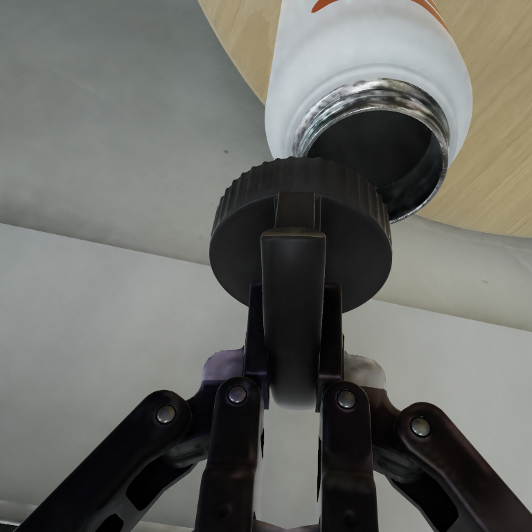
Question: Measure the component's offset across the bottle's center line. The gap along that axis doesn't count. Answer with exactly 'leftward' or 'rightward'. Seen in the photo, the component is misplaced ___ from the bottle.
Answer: leftward
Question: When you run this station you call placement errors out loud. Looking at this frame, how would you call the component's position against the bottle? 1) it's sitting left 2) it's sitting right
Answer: 1
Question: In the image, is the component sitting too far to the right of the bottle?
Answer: No
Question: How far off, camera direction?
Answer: 13 mm too far from the camera.
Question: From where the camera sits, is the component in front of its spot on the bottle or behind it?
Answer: behind
